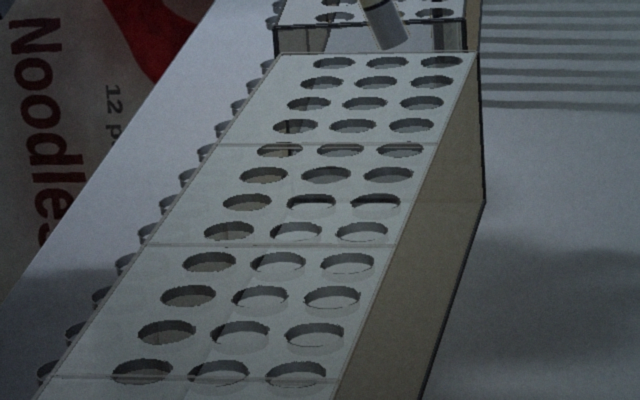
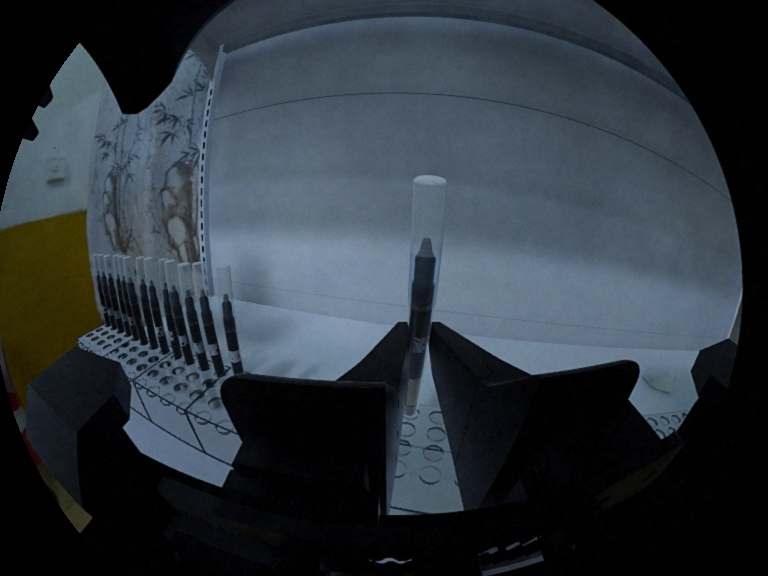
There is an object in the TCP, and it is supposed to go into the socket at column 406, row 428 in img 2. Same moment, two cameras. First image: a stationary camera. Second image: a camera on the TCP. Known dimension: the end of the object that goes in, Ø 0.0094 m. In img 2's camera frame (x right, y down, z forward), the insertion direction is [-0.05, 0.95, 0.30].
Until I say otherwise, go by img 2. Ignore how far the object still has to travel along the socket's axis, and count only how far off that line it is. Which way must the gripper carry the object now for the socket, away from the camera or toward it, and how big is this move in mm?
Toward the camera, 5.9 mm.
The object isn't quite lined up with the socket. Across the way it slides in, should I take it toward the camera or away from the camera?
toward
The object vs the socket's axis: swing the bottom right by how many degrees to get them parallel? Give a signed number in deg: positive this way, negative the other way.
0
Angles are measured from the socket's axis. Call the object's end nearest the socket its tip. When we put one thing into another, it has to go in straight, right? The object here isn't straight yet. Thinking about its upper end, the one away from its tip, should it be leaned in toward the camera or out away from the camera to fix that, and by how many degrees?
Out away from the camera, 20 degrees.
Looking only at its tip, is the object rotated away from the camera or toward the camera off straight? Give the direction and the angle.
Away from the camera, 20°
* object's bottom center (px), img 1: (395, 43)
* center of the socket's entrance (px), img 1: (376, 82)
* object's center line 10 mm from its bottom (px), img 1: (380, 11)
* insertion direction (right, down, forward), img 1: [0.07, 0.94, 0.33]
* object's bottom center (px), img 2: (409, 409)
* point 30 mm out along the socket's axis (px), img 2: (411, 392)
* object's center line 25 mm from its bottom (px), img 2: (412, 389)
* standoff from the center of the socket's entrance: 11.1 mm
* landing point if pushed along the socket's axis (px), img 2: (407, 422)
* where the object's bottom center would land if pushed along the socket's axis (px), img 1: (397, 82)
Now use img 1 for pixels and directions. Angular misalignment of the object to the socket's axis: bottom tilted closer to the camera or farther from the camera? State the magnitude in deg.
3° closer
